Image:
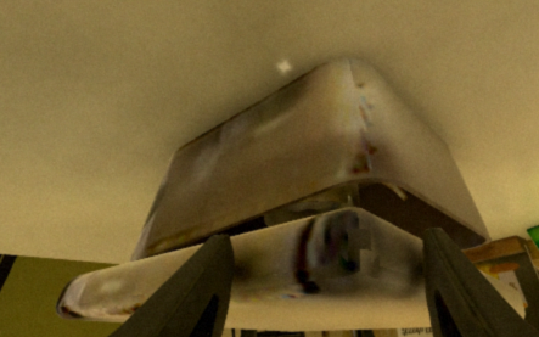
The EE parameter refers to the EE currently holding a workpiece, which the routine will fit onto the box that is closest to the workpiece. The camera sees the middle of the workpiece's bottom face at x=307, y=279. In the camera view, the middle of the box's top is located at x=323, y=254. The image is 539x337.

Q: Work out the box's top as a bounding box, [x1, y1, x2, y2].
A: [114, 168, 499, 286]
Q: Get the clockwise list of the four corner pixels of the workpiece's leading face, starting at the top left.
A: x=74, y=274, x=356, y=200, x=514, y=284, x=292, y=303
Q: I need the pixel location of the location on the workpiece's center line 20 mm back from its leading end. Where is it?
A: x=305, y=320
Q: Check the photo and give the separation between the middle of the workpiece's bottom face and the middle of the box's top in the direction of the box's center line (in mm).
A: 15.6 mm
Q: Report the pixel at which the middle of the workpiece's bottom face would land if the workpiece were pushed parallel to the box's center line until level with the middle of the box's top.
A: x=306, y=251
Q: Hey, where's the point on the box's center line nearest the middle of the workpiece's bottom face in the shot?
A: x=324, y=281
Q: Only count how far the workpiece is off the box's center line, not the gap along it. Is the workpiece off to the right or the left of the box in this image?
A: The left
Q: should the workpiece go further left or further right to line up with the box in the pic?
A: further right
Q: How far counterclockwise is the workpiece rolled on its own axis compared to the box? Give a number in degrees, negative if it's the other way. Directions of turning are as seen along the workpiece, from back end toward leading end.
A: 0
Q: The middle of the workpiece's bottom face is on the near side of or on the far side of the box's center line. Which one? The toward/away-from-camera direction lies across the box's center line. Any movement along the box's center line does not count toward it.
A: near side
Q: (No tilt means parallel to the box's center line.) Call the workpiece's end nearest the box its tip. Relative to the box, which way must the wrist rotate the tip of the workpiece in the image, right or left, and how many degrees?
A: Left, 5 degrees
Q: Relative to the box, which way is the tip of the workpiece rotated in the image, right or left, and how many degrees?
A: Right, 5 degrees
